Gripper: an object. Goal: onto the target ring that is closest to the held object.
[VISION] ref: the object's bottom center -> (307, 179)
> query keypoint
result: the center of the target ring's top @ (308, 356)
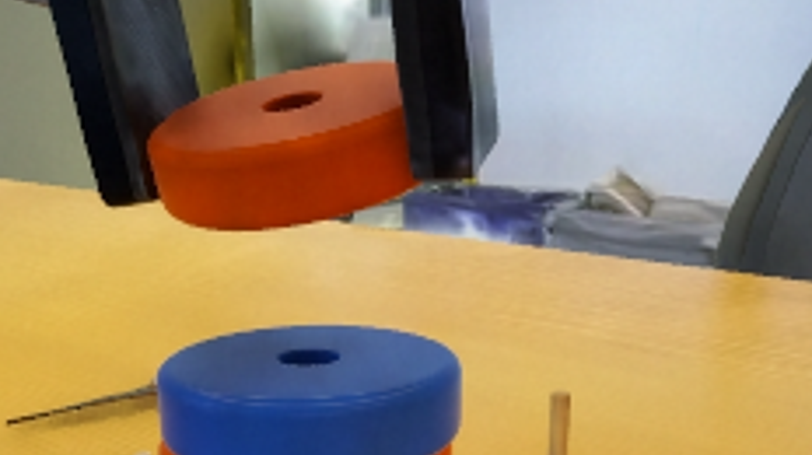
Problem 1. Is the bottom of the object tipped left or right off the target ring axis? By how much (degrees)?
Right, 9°
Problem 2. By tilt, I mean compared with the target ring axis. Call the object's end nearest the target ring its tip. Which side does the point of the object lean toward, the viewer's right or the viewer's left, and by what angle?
The viewer's right, 9°
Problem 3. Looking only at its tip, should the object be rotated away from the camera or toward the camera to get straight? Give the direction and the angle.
Toward the camera, 11°
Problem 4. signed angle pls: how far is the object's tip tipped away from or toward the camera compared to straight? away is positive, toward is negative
+11°
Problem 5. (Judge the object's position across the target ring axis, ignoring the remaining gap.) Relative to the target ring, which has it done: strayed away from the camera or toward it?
away
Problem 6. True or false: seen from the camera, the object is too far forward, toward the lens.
False
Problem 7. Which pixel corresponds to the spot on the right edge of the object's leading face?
(452, 150)
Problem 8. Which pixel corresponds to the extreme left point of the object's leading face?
(165, 207)
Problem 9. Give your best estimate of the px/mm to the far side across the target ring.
2.1
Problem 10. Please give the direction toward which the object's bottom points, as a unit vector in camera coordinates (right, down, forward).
[0.19, 0.84, 0.52]
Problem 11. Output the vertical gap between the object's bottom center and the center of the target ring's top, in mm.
19.8 mm
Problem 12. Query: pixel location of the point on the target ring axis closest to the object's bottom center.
(301, 191)
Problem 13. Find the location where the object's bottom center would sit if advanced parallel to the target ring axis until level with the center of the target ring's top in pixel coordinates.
(313, 330)
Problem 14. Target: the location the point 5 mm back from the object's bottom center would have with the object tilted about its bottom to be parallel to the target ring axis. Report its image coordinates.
(306, 138)
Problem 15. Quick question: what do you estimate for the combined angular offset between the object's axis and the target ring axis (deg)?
14°
